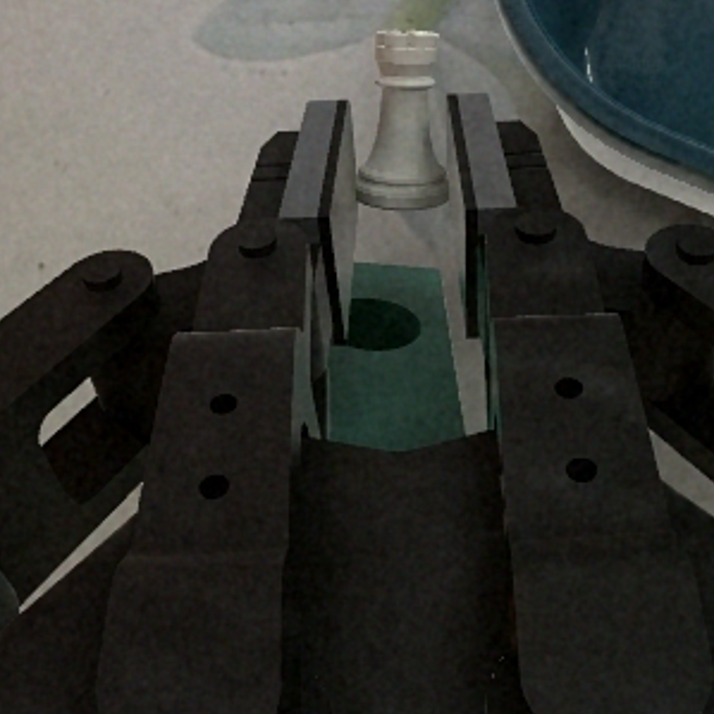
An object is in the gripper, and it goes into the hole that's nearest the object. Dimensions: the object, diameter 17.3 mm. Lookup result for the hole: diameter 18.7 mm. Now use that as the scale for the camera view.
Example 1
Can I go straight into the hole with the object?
Not yet. Swing the object's back end 5° right and 6° towards the camera, pivoting on its leading end. Move the object 3 mm left and 4 mm towards the camera. Then slide it straight in.
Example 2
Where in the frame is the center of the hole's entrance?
[370, 322]
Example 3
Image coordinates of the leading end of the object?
[401, 198]
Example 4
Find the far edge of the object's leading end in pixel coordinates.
[402, 185]
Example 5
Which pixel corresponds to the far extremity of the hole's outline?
[373, 298]
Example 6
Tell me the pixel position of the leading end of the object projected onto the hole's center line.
[382, 204]
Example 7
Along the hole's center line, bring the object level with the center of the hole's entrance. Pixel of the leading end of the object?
[388, 315]
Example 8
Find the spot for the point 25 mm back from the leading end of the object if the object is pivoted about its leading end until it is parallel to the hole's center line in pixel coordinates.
[418, 58]
